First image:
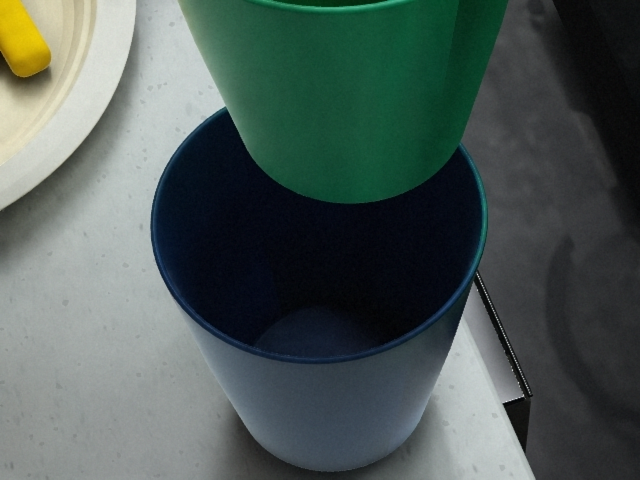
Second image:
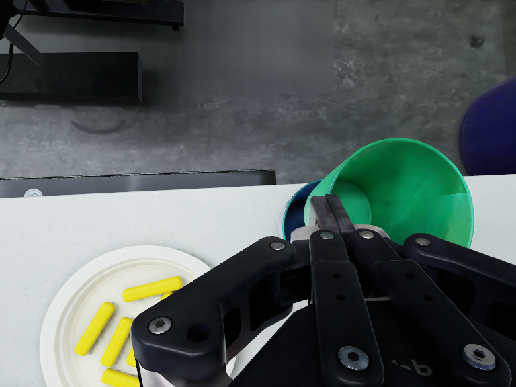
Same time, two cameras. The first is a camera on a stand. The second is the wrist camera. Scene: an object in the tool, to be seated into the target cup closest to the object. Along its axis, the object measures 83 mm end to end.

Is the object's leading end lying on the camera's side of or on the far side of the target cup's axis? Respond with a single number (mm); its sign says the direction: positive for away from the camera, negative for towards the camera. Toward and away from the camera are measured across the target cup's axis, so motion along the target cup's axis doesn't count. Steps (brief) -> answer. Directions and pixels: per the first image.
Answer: The first image: leading end at [352, 109], target cup at [318, 214]
The second image: leading end at [338, 214], target cup at [330, 227]
Let g be the gap along the axis, d the offset away from the first image's camera, and s the offset to the right in the first image
s ≈ 9.3 mm
In the first image it looks 22.8 mm out along the axis: 0.55 g + 0.84 d - 0.01 s = 22.8
In the second image it looks 4.5 mm out along the axis: 0.35 g - 0.93 d + 0.07 s = 4.5
Solving: g = 30.4 mm, d = 7.3 mm
Answer: 7.3
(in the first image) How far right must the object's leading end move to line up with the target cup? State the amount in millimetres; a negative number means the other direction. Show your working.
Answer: Leading end at [352, 109], target cup at [318, 214]
Gap along the axis ≈ 30.5 mm
Pushed straight in, it lands at [356, 185]
Its miss has a component of 39.7 px right
Scale that way ≈ 4.28 px/mm
Offset = 39.7 / 4.28 = 9.3 mm
Answer: -9.3
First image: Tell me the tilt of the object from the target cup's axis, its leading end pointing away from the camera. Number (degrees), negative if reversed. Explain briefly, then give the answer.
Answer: If it were straight, the object would be seen about 36° from end-on
It's seen about 36° from end-on
Its tail end leans 36 - 36 = 0°
Answer: 0
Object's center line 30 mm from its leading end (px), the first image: [347, 24]
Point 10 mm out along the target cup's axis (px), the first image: [316, 190]
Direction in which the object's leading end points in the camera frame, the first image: [0.05, 0.54, 0.84]
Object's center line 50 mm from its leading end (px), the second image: [370, 216]
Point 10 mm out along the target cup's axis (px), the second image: [334, 227]
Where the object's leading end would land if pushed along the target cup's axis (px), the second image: [323, 214]
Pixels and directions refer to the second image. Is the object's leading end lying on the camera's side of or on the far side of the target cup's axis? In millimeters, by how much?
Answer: Camera's side, 6.2 mm
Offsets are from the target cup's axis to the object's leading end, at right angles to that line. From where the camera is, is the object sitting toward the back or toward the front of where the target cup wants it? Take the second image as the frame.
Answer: front
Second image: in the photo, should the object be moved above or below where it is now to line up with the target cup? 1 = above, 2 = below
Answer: 2
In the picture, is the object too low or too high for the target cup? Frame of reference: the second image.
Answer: It's too high in the picture.
